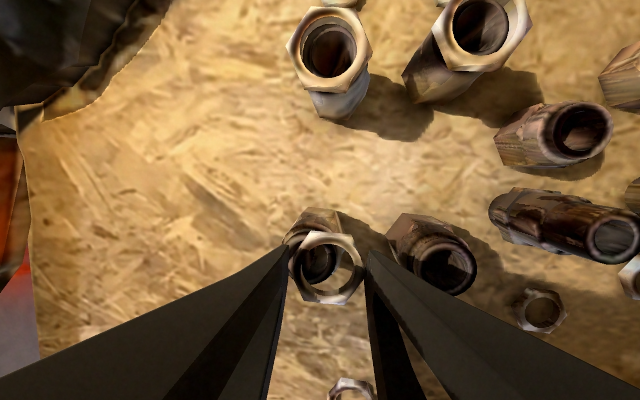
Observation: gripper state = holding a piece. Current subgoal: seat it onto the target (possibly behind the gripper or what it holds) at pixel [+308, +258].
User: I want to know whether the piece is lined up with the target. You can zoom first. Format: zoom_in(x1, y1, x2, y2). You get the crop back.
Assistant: zoom_in(270, 190, 430, 350)
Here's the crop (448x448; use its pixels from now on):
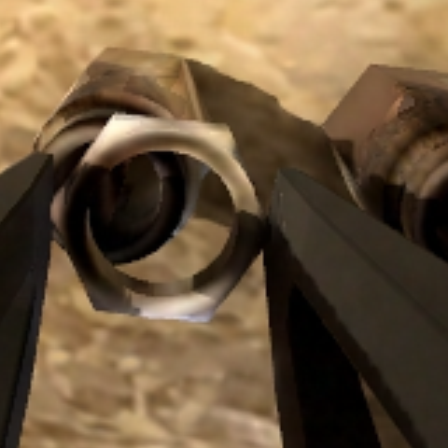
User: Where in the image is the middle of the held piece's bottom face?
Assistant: [160, 212]
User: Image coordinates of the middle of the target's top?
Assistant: [107, 191]
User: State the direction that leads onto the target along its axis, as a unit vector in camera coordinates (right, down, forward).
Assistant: [0.09, -0.12, 0.99]
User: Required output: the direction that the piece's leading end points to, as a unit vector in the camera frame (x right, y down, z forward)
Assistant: [0.00, -0.10, 0.99]
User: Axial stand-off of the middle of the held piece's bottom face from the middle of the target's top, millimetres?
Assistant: 2.8 mm
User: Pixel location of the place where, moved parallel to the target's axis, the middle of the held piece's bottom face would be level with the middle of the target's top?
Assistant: [162, 204]
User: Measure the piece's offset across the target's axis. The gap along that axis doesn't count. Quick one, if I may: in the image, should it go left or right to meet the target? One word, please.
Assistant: left
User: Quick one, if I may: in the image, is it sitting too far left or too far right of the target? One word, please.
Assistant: right
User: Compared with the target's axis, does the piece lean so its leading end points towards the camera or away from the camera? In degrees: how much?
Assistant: Away, 2 degrees
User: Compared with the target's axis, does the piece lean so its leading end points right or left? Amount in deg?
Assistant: Left, 5 degrees
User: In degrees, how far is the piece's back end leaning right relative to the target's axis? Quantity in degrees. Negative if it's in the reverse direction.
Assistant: +5
